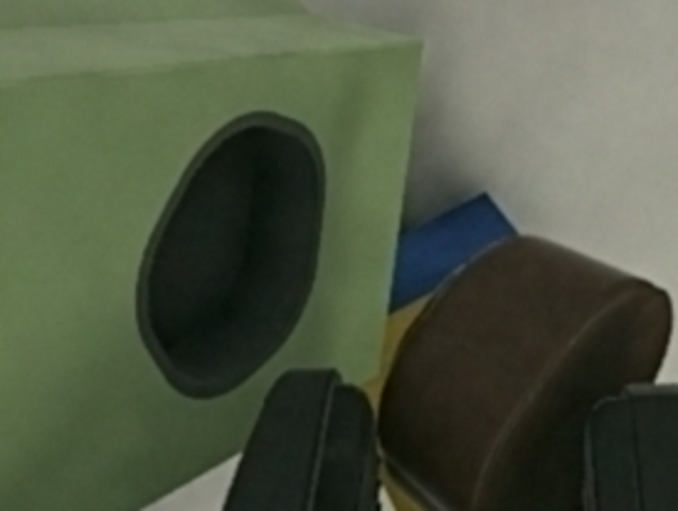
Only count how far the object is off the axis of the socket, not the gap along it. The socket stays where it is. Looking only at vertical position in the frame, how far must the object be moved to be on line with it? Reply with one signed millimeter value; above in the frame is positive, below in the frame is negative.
+1 mm
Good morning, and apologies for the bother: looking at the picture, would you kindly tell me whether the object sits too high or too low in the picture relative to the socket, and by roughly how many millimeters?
Too low, by 1 mm
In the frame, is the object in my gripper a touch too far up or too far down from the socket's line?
down
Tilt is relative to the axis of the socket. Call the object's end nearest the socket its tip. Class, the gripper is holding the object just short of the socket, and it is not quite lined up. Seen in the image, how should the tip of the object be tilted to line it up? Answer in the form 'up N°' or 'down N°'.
down 12°
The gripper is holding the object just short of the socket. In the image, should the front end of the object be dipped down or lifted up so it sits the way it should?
down
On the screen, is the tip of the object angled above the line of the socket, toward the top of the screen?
Yes
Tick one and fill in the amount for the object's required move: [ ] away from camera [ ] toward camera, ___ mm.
Away from camera, 4 mm
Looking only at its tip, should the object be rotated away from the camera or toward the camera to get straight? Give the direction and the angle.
Toward the camera, 5°
